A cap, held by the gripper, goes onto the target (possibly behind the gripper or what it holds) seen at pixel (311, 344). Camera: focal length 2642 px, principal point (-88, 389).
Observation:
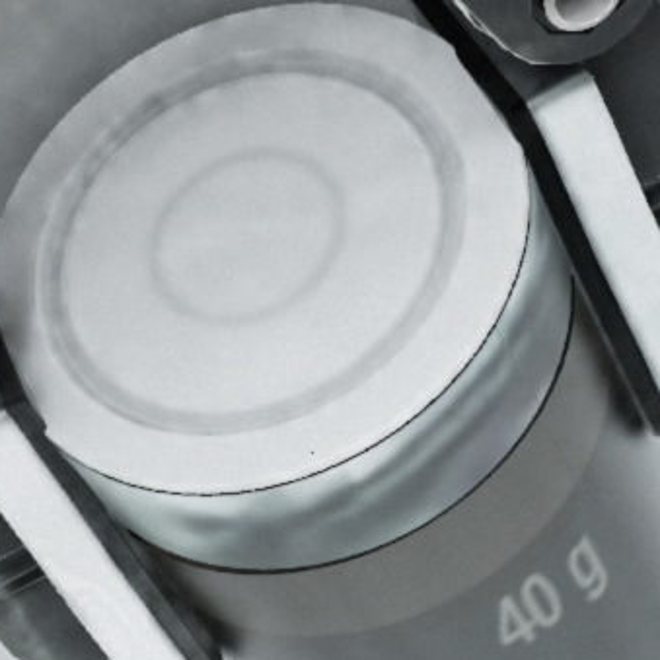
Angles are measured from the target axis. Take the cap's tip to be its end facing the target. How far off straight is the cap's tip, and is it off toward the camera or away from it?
6°, away from the camera
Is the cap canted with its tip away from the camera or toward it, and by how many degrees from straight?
Tip away from the camera, 6°
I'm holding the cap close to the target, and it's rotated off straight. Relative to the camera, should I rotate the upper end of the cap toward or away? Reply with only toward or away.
away
